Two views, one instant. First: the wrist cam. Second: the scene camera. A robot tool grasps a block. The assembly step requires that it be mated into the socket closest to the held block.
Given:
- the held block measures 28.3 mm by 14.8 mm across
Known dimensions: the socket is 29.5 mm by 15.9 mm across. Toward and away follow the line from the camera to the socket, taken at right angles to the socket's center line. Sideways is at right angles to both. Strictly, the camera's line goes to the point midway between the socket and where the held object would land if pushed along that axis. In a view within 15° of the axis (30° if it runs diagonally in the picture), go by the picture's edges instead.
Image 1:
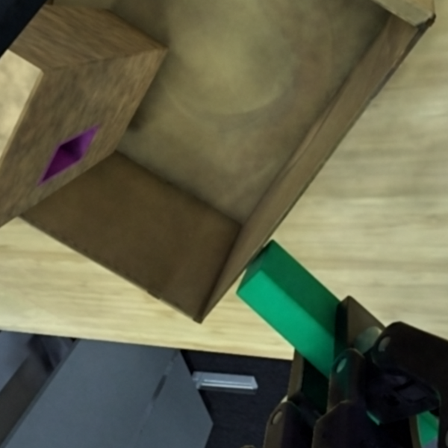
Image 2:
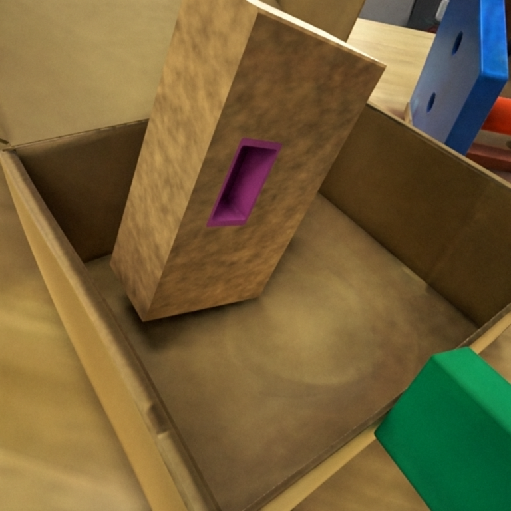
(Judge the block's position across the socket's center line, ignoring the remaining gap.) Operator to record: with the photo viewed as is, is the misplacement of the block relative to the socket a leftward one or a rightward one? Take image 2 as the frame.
Leftward

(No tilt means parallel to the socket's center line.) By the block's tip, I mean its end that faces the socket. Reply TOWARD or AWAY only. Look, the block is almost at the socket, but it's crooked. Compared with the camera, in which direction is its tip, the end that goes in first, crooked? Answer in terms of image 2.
AWAY

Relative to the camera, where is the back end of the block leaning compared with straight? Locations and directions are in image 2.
Toward the camera

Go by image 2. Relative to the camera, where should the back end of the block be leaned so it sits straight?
Away from the camera
